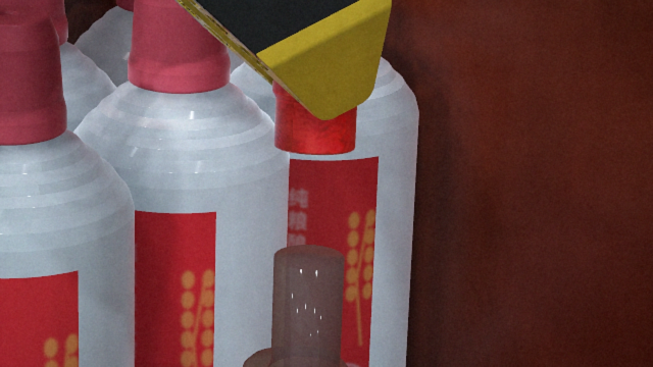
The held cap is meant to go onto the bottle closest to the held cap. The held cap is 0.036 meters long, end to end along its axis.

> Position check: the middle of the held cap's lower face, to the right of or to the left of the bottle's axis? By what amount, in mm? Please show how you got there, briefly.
Lower end at (314, 148), bottle at (309, 257)
Gap along the axis ≈ 29.6 mm
Pushed straight on, it lands at (310, 256)
Its miss has a component of 1.4 px to the right
Scale that way ≈ 3.84 px/mm
Offset = 1.4 / 3.84 = 0.4 mm
=> Right, 0.4 mm
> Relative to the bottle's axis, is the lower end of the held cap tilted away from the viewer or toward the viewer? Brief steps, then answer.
If it were straight, the held cap would be seen about 72° from end-on
It's seen about 80° from end-on
Its top leans 80 - 72 = 8° away from the viewer, so its lower end points toward the viewer
=> Toward
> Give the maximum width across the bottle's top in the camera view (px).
70 px
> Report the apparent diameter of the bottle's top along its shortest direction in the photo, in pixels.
25 px
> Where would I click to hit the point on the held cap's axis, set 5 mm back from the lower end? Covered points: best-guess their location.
(315, 129)
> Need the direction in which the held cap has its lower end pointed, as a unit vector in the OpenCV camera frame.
[-0.04, 0.98, 0.19]
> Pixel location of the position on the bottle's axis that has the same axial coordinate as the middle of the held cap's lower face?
(313, 148)
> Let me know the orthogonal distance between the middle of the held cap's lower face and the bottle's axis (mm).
0.5 mm
